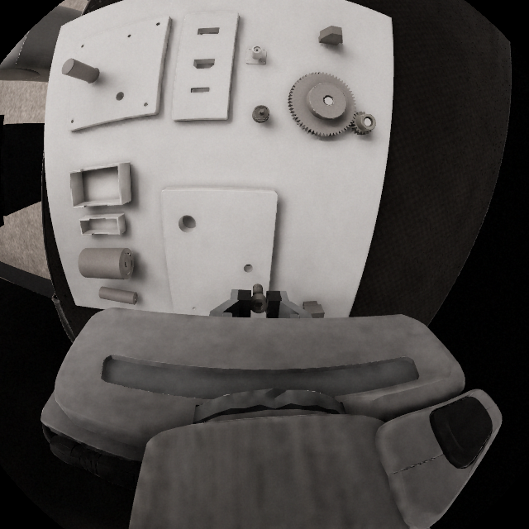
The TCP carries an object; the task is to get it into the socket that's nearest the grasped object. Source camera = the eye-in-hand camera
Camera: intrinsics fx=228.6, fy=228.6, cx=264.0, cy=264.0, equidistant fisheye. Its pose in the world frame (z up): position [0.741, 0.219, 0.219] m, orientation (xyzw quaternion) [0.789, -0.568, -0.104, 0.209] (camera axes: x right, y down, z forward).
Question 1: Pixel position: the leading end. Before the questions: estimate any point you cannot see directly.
[257, 287]

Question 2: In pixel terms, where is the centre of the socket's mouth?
[248, 268]

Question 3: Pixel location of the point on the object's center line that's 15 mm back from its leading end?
[258, 297]

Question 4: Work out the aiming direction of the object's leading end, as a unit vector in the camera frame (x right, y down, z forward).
[-0.05, -0.38, 0.92]

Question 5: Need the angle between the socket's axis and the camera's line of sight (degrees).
28

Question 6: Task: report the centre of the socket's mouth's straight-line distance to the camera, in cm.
22.5 cm

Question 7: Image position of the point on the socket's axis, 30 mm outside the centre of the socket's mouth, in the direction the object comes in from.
[248, 284]

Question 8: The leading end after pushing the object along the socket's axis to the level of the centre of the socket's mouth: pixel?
[255, 265]

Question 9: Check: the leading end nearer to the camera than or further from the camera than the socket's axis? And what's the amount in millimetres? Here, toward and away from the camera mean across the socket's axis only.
2 mm nearer

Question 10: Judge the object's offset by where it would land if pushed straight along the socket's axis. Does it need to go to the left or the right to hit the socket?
left

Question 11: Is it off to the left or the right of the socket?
right

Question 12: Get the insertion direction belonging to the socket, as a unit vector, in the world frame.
[0.00, 0.00, -1.00]

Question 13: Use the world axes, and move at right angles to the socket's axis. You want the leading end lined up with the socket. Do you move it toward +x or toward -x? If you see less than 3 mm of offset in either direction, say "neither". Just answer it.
-x

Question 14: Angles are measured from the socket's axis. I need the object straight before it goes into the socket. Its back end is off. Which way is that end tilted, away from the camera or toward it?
Toward the camera.

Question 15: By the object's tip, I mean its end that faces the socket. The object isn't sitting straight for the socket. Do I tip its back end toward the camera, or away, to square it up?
Away

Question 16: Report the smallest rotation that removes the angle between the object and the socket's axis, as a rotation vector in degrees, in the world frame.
[3, -4, 0]

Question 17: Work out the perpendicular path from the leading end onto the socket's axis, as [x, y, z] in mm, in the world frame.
[-5.0, 6.1, 0.0]

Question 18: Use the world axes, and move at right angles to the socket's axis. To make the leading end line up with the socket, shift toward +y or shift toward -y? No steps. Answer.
+y

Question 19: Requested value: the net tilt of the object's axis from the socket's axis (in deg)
5
